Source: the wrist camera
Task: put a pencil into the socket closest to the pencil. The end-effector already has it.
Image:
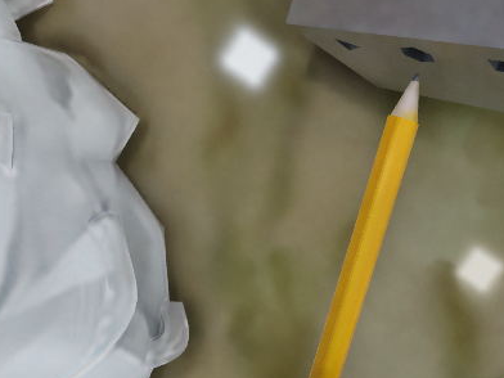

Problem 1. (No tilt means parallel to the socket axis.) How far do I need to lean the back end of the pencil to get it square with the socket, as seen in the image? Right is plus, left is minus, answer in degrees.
-2°
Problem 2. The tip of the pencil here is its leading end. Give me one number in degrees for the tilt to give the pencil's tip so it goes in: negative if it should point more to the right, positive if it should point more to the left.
-2°
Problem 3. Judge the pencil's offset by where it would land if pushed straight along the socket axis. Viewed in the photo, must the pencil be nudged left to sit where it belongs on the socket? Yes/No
Yes
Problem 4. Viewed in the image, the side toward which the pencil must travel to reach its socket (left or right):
Left
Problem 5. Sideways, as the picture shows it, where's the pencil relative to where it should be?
Too far right
